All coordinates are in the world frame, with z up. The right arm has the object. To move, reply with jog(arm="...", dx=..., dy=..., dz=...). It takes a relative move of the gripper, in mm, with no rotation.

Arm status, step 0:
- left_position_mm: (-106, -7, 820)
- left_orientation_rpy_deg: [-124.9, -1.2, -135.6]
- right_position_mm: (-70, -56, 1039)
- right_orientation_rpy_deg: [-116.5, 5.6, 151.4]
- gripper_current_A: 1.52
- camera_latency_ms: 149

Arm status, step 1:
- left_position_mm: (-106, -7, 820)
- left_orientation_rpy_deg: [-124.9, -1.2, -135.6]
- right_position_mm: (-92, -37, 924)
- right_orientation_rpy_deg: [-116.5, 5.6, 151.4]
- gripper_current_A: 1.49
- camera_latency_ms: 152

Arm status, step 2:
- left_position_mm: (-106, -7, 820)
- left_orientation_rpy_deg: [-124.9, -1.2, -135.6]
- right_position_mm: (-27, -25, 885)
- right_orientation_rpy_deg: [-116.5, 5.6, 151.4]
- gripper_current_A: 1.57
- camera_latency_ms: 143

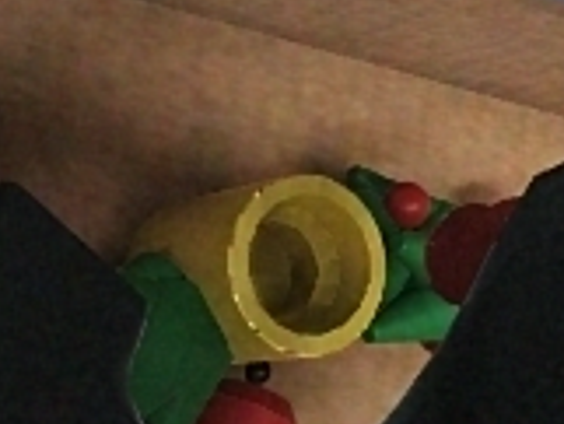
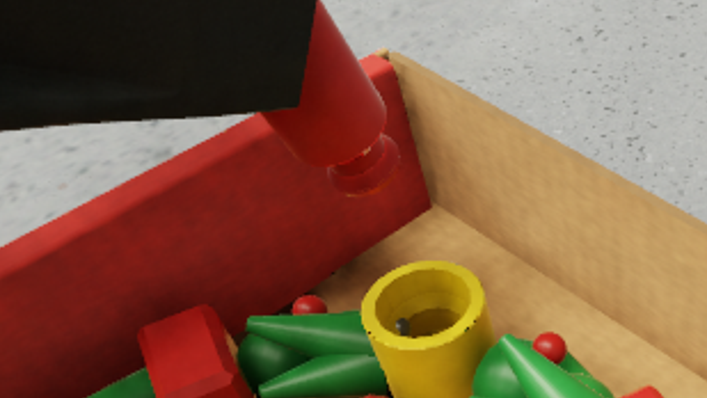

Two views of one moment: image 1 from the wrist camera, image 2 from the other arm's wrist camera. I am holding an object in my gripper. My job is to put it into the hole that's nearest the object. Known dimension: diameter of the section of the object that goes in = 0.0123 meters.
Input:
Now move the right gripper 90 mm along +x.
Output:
jog(arm="right", dx=90, dy=0, dz=0)
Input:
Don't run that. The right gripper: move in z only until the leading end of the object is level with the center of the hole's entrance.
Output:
jog(arm="right", dx=0, dy=0, dz=-32)
